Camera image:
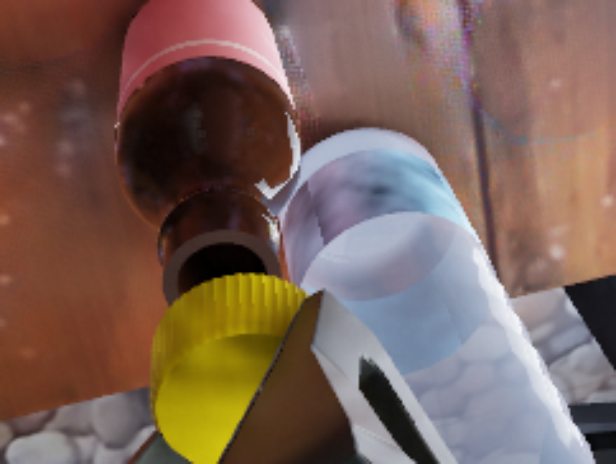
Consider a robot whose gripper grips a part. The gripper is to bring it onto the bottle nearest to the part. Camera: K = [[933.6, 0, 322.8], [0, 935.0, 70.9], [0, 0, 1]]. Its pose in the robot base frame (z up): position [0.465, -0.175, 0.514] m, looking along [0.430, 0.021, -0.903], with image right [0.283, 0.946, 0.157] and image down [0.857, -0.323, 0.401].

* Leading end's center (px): (242, 347)
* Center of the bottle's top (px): (222, 280)
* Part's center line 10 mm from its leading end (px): (245, 388)
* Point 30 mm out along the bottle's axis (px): (232, 380)
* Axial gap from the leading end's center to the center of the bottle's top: 33.5 mm
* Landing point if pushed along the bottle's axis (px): (229, 238)
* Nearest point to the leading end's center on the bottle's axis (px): (233, 394)

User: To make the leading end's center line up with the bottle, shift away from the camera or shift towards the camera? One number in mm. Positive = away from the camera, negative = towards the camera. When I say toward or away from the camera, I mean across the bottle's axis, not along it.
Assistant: 10.1

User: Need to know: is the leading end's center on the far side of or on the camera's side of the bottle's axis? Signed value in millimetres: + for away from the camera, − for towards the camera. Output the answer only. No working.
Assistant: -10.1

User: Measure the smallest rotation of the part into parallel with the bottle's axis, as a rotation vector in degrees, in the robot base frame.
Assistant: [-2, 1, 0]

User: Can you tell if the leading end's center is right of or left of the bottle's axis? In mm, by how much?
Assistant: 2.4 mm right

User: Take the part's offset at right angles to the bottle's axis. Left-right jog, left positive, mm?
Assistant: 2.4 mm

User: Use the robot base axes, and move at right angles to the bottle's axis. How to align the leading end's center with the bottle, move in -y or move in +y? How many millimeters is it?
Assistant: 4.8 mm -y

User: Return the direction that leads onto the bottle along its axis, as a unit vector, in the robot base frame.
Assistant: [0.00, 0.00, -1.00]

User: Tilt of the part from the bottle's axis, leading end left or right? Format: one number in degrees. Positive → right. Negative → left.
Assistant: 2
